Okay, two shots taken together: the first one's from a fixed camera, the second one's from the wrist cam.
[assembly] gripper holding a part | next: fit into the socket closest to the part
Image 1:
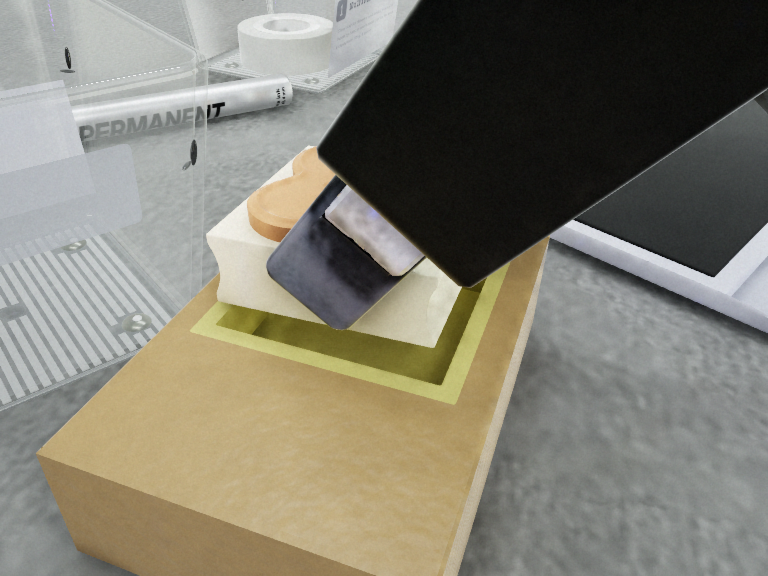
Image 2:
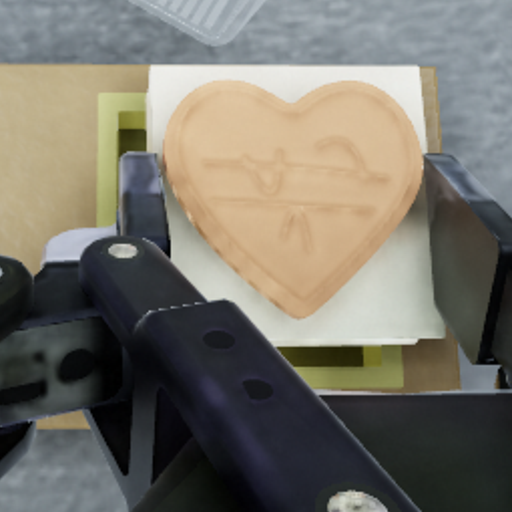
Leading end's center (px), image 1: [362, 264]
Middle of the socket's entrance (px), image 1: [367, 286]
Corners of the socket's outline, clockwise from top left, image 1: [315, 215], [497, 253], [441, 386], [214, 324]
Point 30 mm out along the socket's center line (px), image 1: [369, 171]
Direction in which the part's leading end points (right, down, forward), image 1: [0.00, 0.83, 0.56]
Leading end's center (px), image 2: [275, 216]
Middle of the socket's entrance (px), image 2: [246, 235]
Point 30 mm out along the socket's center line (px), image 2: [271, 208]
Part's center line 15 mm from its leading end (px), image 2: [290, 200]
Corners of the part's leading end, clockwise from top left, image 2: [145, 96], [390, 96], [412, 344], [149, 347]
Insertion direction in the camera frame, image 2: [-0.03, 0.22, 0.98]
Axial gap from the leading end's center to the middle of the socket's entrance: 1.9 mm
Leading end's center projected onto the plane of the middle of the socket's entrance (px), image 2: [273, 218]
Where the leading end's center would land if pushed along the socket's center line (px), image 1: [362, 270]
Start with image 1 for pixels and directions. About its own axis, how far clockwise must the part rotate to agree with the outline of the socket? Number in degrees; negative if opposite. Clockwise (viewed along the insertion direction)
+1
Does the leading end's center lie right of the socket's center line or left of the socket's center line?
Left
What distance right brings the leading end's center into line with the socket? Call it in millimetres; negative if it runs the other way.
+1.2
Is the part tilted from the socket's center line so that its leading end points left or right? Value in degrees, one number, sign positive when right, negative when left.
+2
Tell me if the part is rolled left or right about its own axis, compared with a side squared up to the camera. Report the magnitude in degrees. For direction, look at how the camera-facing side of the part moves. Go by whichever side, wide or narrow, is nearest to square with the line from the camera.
Left, 22 degrees
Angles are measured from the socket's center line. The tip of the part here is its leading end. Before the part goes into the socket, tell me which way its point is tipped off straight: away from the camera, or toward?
Toward
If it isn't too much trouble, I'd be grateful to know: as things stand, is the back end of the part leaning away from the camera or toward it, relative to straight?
Away
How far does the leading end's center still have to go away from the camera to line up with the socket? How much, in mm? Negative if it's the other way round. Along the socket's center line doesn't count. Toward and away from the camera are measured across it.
-6.6
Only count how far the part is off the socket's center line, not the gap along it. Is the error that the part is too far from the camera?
Yes
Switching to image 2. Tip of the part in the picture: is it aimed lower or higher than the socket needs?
lower
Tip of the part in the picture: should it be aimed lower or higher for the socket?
higher
